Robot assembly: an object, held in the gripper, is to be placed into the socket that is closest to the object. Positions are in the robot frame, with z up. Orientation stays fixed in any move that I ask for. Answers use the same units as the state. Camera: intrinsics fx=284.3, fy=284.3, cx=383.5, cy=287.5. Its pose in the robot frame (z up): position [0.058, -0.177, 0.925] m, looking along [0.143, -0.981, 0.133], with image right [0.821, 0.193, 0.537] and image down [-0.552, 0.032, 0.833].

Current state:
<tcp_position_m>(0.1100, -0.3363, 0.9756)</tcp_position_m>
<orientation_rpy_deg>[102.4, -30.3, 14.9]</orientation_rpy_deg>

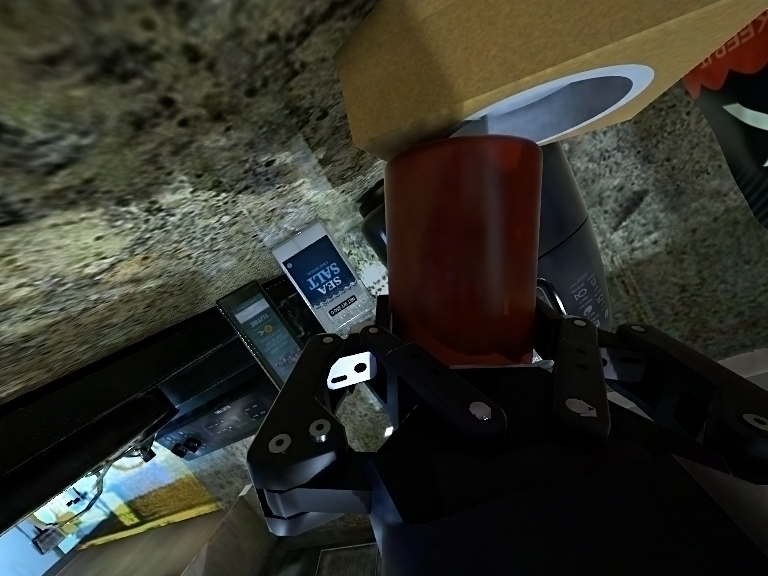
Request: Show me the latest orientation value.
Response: [102.4, -30.3, 14.9]
